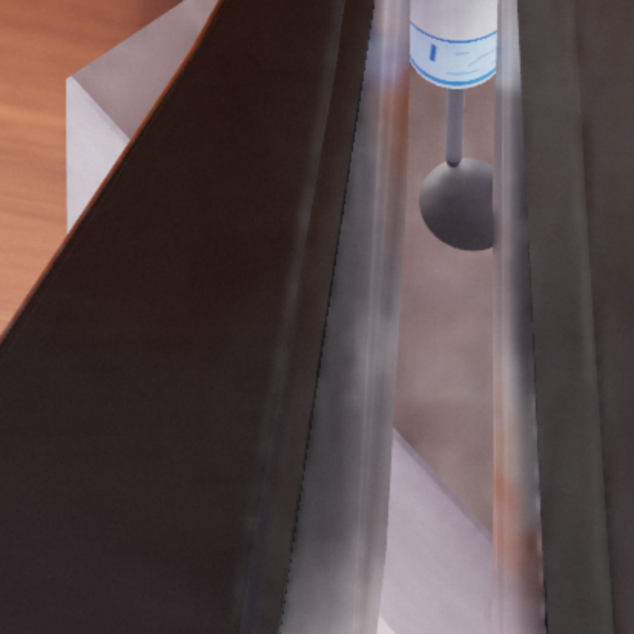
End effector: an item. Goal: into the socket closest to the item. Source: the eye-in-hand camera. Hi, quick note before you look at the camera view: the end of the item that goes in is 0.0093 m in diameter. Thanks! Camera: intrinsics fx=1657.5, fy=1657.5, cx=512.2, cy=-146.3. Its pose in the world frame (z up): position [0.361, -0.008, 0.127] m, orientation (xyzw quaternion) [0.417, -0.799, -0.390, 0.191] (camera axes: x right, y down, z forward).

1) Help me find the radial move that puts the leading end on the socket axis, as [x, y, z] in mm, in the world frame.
[-3.0, -2.8, -2.9]

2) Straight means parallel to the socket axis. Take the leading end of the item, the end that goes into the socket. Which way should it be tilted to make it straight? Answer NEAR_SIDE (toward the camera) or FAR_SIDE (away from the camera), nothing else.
NEAR_SIDE

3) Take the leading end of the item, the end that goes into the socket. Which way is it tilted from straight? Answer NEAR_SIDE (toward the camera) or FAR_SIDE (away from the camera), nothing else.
FAR_SIDE

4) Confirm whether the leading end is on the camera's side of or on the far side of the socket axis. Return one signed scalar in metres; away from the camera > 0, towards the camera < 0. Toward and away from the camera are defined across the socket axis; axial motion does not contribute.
-0.0040

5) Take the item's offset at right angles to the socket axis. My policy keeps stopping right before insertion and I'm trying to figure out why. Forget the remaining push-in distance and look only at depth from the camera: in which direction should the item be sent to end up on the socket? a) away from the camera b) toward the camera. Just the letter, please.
a

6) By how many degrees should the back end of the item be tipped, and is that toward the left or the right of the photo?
9°, toward the right.

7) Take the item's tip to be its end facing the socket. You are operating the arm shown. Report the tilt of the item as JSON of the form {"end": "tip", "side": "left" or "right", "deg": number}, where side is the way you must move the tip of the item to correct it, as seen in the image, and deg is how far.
{"end": "tip", "side": "left", "deg": 9}

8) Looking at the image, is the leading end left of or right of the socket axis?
Left

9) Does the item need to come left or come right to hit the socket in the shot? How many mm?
Right, 3.1 mm

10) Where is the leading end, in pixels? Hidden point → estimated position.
(453, 164)

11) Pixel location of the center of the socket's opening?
(469, 203)

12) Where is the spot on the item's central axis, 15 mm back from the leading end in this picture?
(455, 91)

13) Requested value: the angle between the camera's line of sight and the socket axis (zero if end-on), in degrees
28

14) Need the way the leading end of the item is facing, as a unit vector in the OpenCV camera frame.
[-0.04, 0.61, 0.79]

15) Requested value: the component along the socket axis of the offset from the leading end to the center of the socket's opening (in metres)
0.0141

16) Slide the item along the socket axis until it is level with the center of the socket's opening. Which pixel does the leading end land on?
(430, 224)

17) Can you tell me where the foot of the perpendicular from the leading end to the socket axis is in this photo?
(494, 143)

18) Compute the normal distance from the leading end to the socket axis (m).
0.0051
